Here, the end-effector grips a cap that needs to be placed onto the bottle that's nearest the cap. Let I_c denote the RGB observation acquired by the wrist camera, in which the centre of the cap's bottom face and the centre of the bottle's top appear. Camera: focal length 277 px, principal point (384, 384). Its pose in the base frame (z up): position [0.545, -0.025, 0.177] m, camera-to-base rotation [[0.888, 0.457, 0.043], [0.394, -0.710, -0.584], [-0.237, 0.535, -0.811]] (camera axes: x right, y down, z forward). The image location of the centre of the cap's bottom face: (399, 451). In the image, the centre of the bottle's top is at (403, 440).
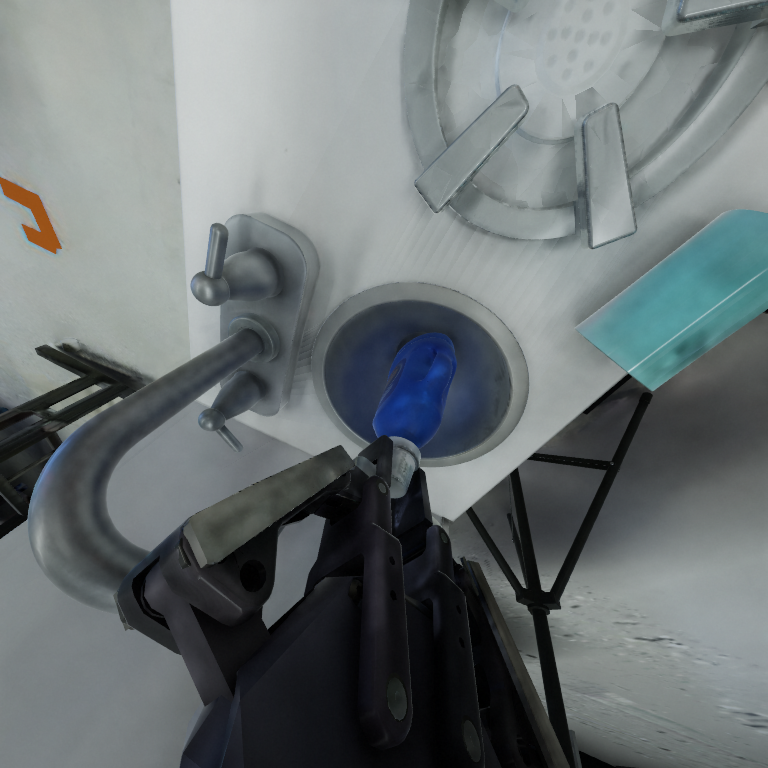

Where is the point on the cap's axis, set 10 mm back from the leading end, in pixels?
(395, 465)
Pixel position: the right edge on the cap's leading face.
(420, 458)
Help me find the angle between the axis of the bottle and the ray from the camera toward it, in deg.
45.5
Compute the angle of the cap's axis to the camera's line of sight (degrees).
49.8
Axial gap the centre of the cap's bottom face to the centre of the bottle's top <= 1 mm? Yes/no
no
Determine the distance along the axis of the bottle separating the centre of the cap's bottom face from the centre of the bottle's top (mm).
12.4
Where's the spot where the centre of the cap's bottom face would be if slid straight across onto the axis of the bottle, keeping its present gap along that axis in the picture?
(399, 455)
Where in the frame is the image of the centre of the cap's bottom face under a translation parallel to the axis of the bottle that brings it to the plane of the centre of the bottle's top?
(403, 437)
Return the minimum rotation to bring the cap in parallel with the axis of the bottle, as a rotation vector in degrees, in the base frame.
[-2, 2, 0]
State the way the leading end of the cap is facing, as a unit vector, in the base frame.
[0.03, 0.04, -1.00]
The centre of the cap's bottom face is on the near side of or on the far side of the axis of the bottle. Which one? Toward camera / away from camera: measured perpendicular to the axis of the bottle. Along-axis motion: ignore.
near side
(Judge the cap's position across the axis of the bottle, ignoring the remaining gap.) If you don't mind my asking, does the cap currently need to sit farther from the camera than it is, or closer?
farther
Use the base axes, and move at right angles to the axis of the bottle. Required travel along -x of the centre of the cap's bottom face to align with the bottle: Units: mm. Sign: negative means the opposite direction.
-1.4
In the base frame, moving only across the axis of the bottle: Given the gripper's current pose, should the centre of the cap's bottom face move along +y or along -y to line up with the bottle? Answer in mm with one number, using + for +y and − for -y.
-2.6
